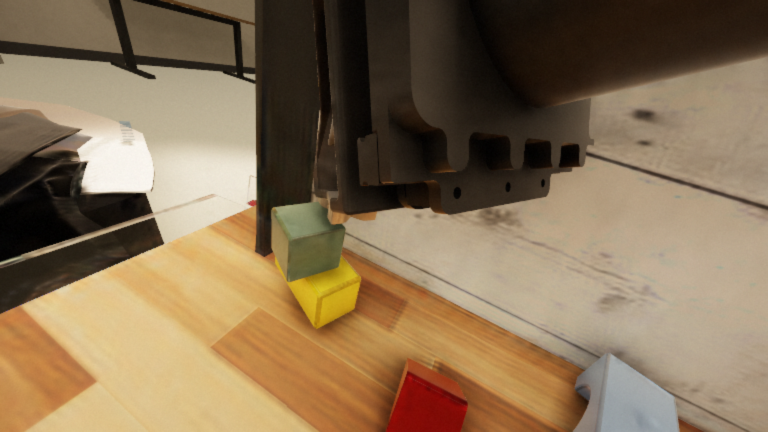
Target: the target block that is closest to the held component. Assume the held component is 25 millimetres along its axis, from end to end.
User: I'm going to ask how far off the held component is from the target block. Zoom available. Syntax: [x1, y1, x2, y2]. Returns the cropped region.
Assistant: [210, 150, 430, 370]
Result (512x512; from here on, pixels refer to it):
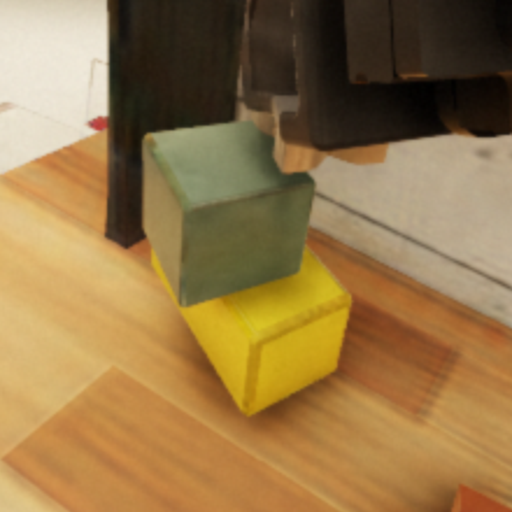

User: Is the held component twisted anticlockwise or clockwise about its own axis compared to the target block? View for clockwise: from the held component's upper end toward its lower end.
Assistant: clockwise

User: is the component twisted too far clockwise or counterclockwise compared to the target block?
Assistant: clockwise

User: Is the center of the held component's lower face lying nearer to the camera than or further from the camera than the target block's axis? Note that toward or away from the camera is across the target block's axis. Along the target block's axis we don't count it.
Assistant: further

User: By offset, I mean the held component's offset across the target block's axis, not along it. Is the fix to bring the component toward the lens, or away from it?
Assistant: Toward the lens, 4.9 mm.

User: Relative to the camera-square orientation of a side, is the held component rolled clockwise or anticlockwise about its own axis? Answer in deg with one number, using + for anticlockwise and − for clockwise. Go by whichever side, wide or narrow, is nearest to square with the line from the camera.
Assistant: 27

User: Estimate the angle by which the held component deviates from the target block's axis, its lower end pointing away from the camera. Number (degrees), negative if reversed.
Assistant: 0

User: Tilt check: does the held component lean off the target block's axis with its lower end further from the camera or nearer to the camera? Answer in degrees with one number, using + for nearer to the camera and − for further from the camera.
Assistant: 0

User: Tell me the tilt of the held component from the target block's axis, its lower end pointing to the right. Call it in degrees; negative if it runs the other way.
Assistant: 0
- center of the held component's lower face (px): [316, 139]
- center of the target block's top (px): [229, 156]
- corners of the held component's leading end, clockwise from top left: [248, 116], [343, 110], [386, 163], [282, 174]
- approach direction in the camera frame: [-0.22, 0.83, 0.51]
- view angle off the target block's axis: 56°
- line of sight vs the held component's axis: 59°
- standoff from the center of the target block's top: 4.3 mm
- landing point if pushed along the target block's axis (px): [313, 154]
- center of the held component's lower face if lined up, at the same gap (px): [231, 140]
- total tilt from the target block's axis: 0°
